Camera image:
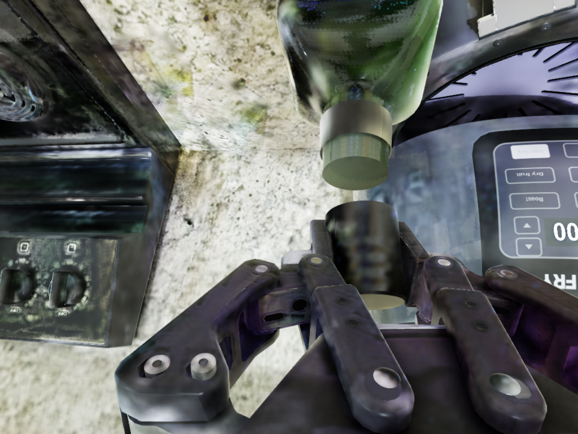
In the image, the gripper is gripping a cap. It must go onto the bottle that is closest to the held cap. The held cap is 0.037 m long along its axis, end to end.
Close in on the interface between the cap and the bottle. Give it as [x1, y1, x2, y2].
[220, 90, 470, 340]
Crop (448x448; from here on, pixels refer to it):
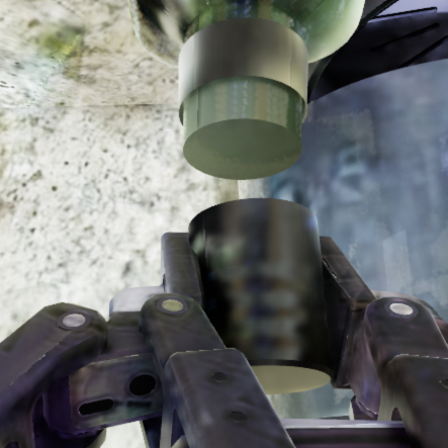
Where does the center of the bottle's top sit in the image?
(241, 151)
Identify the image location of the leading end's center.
(251, 227)
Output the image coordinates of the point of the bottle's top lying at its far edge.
(241, 180)
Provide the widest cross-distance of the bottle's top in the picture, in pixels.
120
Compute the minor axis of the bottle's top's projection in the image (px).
62
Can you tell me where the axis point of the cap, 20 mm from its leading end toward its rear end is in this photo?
(256, 305)
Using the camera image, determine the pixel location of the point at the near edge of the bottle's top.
(241, 118)
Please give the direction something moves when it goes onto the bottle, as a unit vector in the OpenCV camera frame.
[0.08, -0.91, 0.41]
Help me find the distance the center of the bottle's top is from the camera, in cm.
15.8 cm
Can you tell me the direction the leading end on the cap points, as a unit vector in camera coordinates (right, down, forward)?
[0.02, -0.90, 0.43]
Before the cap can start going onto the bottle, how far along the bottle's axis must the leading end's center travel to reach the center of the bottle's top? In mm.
13.7 mm
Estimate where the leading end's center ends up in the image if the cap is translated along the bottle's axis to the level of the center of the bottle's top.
(251, 178)
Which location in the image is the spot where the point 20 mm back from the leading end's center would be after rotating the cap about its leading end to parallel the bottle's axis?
(251, 306)
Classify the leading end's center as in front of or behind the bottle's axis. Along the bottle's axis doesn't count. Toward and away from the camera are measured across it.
behind
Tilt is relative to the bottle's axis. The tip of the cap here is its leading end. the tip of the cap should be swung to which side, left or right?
right
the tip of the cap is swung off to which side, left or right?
left
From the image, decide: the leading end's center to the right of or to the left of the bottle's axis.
right
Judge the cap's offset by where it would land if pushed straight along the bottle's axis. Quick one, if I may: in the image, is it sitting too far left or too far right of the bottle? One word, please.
right
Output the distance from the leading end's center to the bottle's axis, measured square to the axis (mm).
13.1
